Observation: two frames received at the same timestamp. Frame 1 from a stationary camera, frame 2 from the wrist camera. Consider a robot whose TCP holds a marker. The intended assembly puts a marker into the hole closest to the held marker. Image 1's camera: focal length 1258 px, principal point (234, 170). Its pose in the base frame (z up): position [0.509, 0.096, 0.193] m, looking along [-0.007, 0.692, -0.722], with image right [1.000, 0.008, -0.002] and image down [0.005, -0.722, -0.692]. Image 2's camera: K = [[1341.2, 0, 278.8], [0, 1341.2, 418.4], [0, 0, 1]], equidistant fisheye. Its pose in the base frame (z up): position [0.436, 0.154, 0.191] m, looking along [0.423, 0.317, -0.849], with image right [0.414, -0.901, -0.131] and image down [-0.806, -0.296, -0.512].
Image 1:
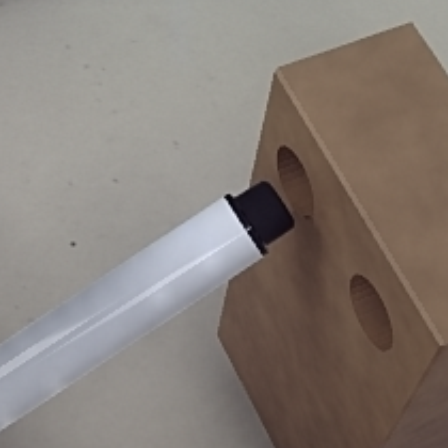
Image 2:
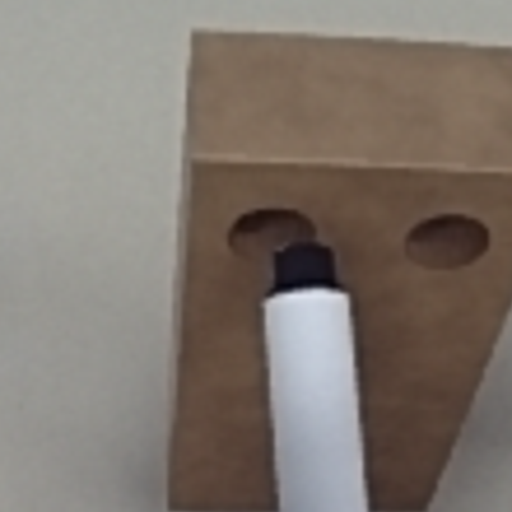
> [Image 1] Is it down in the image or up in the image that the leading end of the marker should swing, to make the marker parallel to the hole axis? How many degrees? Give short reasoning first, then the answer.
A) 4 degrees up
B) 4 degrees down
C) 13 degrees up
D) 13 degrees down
Leading end at (281, 201)
30 mm back along its center line: (85, 331)
If it were straight, that would be at (61, 285)
The difference has a component of 53.5 px down in the image
At about 8.1 px/mm, that's 53.5 / 8.1 = 6.6 mm
Its tail end leans asin(6.6 / 30) = 13° that way, so its leading end points up in the image
=> D
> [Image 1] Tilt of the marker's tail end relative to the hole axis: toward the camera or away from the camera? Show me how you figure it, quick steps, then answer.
If it were straight, the marker would be seen about 70° from end-on
It's seen about 88° from end-on
Its tail end leans 88 - 70 = 18° away from the camera, so its leading end points toward the camera
=> away
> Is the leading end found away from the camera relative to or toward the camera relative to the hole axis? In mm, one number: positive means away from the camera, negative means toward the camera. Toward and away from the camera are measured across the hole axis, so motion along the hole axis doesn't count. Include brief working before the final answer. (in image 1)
Image 1: leading end at (281, 201), hole at (295, 182)
Image 2: leading end at (302, 251), hole at (271, 237)
Let g be the gap along the axis, d the offset away from image 1's camera, and s the offset downward in image 1
s ≈ 1.7 mm
In image 1 it looks 2.4 mm out along the axis: 0.94 g + 0.35 d = 2.4
In image 2 it looks 3.3 mm across the axis (right is positive): -0.54 d + 0.84 s = 3.3
Solving: g = 3.8 mm, d = -3.5 mm
=> -3.5
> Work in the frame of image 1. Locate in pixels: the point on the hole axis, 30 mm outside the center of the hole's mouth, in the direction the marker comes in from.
(82, 262)
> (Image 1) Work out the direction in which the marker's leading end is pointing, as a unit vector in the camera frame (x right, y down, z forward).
[0.83, -0.55, 0.01]
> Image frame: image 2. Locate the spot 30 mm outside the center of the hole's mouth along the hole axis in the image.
(284, 467)
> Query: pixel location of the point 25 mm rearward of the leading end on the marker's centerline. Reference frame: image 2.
(320, 474)
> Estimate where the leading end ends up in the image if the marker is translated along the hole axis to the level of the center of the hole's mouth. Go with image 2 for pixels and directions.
(300, 224)
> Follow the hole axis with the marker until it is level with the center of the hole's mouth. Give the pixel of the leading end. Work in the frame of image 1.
(308, 191)
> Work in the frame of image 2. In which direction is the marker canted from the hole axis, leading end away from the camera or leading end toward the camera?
toward
